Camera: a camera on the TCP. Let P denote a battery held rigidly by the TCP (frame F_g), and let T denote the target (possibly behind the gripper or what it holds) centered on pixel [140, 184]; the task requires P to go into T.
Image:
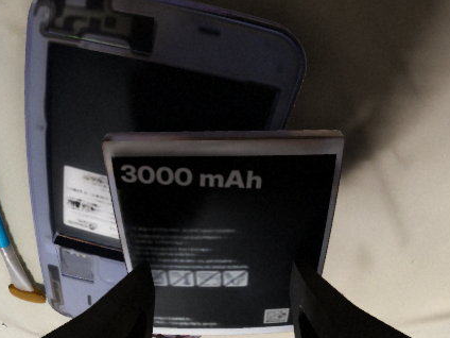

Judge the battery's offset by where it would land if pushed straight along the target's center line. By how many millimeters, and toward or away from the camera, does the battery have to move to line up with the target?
12 mm toward the camera.

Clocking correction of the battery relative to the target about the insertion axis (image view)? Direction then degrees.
CW 15 deg

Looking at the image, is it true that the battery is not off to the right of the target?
No

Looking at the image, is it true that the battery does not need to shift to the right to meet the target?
Yes

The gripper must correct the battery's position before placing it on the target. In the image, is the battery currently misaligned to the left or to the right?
To the right

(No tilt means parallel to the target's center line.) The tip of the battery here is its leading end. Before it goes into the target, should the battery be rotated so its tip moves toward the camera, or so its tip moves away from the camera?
It should be rotated so its tip moves toward the camera.

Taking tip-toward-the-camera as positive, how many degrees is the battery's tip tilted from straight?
-6 degrees

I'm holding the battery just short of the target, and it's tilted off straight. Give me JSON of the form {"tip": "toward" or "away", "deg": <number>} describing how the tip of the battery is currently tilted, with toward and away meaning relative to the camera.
{"tip": "away", "deg": 6}
